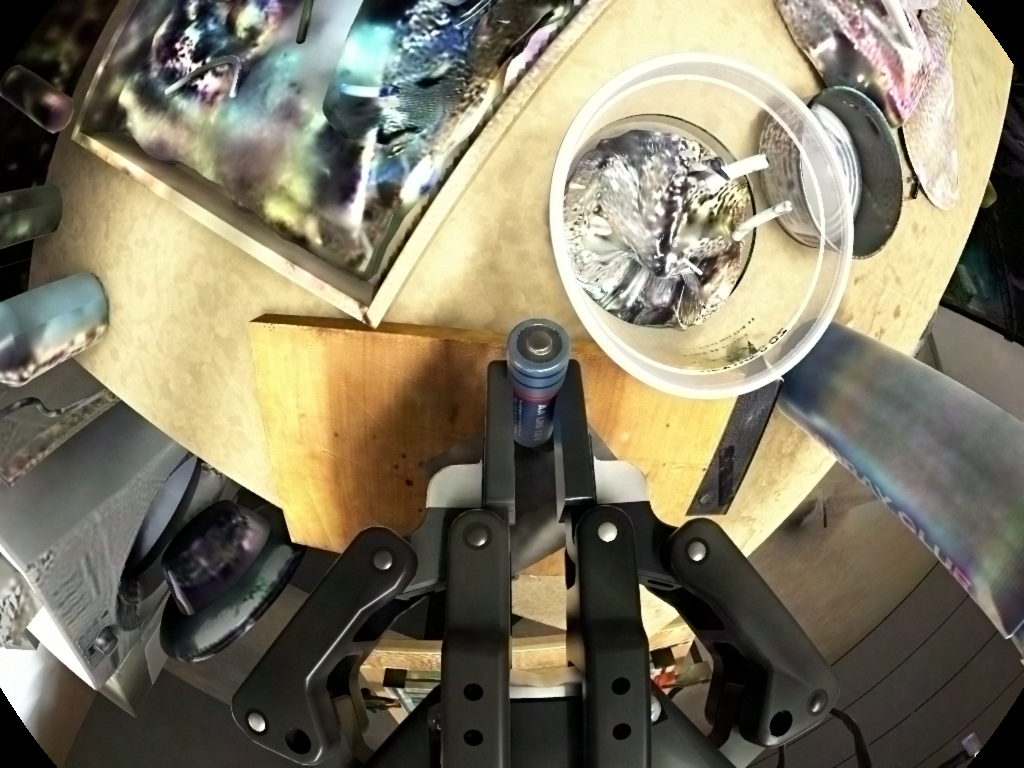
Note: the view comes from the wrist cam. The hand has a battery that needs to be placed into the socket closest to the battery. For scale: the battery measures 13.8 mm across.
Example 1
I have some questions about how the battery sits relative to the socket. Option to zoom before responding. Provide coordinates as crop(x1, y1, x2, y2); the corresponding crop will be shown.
crop(420, 280, 630, 490)
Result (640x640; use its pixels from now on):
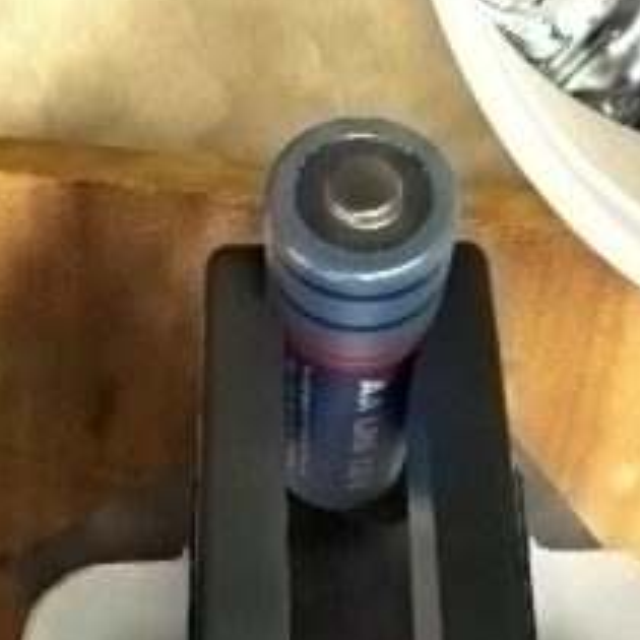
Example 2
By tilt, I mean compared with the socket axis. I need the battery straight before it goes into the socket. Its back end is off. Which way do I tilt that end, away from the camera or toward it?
Away from the camera.
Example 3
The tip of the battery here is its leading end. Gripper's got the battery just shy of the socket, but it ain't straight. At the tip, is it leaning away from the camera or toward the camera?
Away
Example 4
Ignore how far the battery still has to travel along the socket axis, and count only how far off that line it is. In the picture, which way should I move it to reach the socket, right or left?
right
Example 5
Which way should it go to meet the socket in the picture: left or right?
Right
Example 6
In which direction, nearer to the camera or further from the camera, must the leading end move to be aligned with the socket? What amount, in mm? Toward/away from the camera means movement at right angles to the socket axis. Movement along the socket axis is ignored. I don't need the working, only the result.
2 mm nearer
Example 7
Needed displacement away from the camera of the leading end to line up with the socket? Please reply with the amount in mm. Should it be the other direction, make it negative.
-2
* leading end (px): [338, 449]
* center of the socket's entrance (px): [384, 463]
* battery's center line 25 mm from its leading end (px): [348, 344]
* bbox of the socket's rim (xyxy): [314, 405, 454, 524]
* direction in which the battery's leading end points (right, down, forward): [0.01, 0.46, 0.89]
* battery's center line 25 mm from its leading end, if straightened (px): [290, 297]
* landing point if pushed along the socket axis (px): [342, 461]
